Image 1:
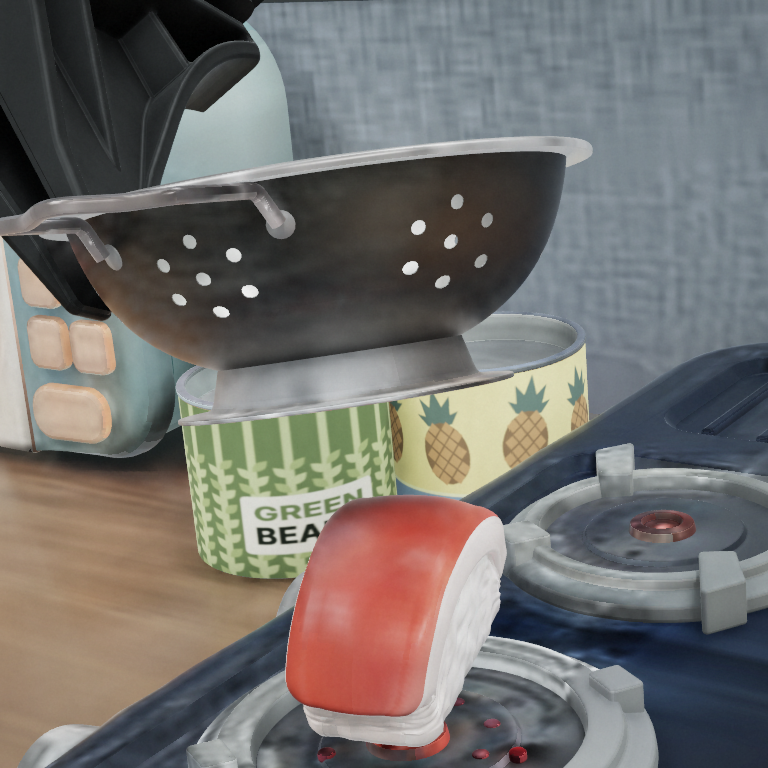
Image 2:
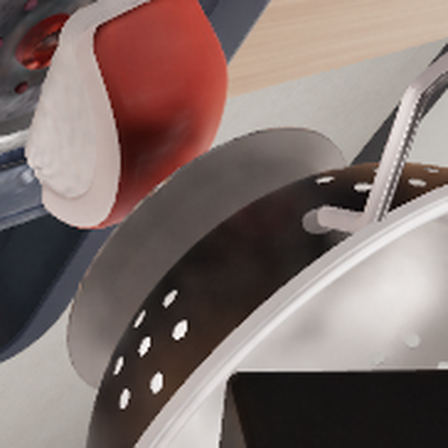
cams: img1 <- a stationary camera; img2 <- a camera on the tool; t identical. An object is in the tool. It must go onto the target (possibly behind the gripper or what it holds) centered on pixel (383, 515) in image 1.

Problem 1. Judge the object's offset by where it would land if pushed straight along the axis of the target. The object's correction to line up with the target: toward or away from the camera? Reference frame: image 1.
Toward

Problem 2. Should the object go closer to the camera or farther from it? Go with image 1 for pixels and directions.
Closer

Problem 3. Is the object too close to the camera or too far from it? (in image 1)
Too far

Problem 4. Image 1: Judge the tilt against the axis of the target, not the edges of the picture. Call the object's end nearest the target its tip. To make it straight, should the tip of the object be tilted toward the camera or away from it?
The tip should be tilted 16.2° away from the camera.

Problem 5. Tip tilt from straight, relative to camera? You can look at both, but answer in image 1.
16.2° toward the camera.

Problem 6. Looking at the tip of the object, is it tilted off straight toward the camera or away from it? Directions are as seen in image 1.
Toward

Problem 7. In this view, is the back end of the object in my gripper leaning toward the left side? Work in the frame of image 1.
Yes

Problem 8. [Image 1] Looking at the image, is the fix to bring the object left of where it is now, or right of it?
The fix is to bring it right.

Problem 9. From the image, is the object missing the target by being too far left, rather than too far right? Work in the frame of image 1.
Yes
